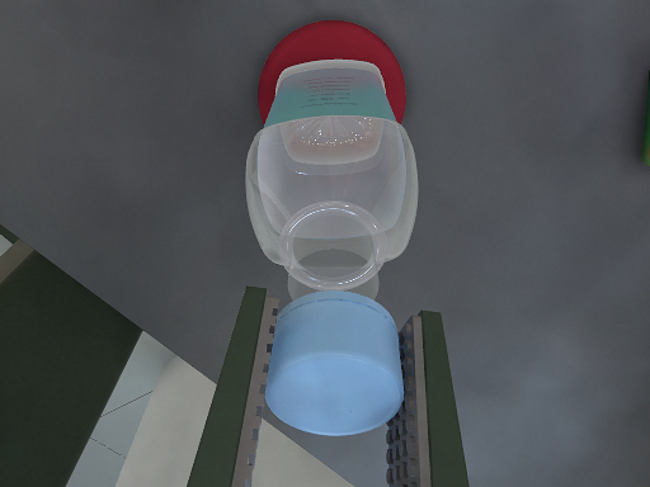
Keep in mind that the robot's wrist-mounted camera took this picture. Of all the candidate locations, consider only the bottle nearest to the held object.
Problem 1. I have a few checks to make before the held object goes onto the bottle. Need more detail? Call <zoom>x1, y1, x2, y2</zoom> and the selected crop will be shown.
<zoom>220, 127, 580, 487</zoom>
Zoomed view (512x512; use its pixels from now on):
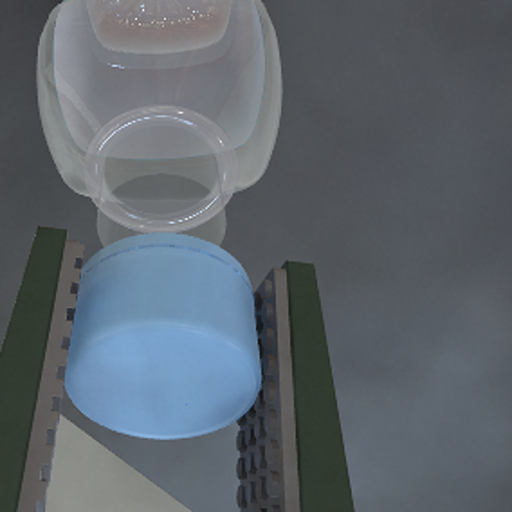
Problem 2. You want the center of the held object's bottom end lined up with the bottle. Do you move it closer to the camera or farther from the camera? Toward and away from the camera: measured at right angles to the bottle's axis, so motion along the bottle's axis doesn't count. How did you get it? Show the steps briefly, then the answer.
Leading end at x=163, y=295, bottle at x=160, y=175
Gap along the axis ≈ 30.3 mm
Pushed straight on, it lands at x=161, y=193
Its miss has a component of 18.3 px farther from the camera
Scale that way ≈ 3.7 px/mm
Offset = 18.3 / 3.7 = 4.9 mm
Answer: Closer
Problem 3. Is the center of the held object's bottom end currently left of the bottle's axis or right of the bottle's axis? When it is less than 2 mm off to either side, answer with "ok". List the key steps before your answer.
Leading end at x=163, y=295, bottle at x=160, y=175
Gap along the axis ≈ 30.3 mm
Pushed straight on, it lands at x=161, y=193
Its miss has a component of 0.9 px right
Scale that way ≈ 4.58 px/mm
Offset = 0.9 / 4.58 = 0.2 mm
Answer: ok
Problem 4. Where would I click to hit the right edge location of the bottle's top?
x=239, y=174
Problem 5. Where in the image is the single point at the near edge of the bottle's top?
x=159, y=106
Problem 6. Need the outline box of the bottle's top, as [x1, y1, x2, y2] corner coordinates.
[83, 107, 238, 234]
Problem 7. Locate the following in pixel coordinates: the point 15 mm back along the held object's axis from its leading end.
x=162, y=368
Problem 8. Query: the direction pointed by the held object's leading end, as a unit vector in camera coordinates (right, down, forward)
[0.03, -0.60, 0.80]
